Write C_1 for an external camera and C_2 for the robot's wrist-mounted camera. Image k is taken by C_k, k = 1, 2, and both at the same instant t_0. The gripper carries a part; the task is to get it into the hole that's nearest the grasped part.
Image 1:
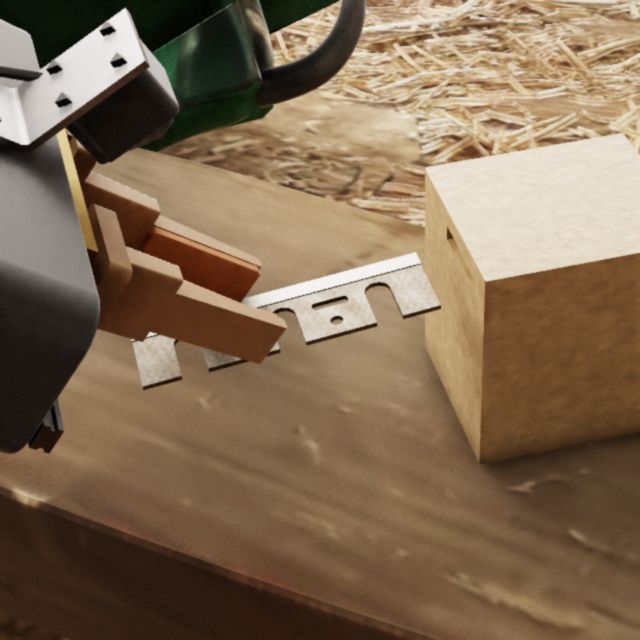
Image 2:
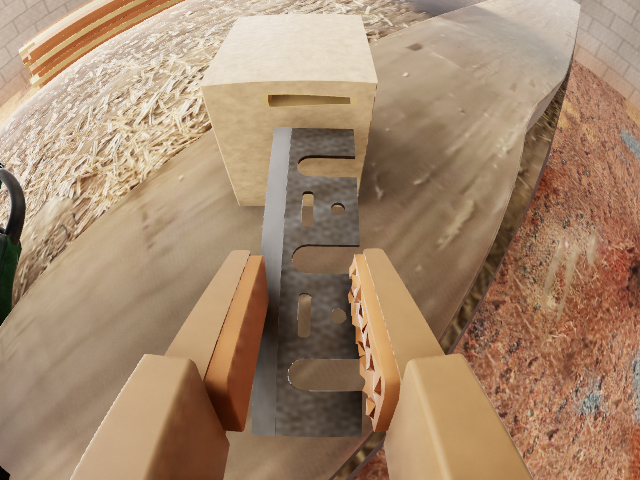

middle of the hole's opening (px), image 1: (460, 259)
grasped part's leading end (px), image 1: (428, 280)
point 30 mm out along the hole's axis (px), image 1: (357, 278)
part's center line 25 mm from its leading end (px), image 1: (342, 303)
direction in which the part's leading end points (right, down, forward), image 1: [0.96, -0.26, 0.09]
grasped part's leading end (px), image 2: (313, 129)
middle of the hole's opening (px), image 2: (309, 100)
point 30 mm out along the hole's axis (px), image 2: (304, 168)
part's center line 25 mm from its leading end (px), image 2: (311, 198)
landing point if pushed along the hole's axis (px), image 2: (314, 110)
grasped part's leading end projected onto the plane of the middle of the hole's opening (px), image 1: (462, 274)
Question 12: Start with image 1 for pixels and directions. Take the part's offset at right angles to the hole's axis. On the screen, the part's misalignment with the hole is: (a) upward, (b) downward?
(b) downward
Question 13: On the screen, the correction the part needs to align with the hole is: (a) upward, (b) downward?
(a) upward
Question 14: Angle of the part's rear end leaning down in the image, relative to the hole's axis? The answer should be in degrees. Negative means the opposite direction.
+5
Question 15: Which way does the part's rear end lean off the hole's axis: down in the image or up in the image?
down
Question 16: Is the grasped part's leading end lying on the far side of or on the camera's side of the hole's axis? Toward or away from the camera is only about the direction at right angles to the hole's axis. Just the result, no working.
far side
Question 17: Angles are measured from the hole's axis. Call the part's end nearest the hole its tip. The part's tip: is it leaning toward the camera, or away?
toward
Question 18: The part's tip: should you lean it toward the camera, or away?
away
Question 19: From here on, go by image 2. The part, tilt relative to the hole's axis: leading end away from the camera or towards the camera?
towards
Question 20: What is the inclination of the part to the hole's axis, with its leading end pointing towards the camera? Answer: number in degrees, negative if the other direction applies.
+6
